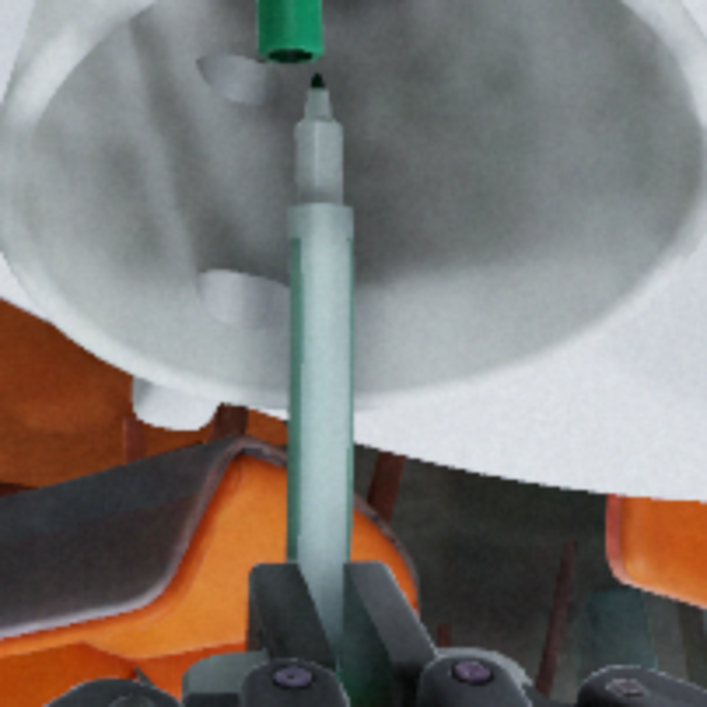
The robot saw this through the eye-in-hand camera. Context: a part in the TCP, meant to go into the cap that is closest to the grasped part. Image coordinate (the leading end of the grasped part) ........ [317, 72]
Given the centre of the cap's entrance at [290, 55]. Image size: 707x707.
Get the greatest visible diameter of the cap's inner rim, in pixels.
47 px
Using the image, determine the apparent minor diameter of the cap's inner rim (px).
13 px
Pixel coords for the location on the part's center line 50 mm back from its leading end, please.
[321, 396]
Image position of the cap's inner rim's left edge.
[267, 56]
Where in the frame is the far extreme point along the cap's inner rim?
[291, 62]
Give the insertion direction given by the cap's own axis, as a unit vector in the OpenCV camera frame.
[0.00, -1.00, -0.07]
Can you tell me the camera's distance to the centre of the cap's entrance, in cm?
17.6 cm
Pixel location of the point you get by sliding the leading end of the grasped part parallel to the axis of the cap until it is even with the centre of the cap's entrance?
[316, 58]
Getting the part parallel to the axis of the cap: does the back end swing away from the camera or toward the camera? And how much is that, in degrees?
0°
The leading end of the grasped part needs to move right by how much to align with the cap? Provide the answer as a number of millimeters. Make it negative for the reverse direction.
-4.0
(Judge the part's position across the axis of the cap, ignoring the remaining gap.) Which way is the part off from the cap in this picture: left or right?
right
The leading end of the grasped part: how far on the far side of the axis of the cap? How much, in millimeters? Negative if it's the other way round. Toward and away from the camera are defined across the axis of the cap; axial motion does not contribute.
1.6
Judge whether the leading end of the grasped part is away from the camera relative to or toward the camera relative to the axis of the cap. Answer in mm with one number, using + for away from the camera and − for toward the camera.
1.6
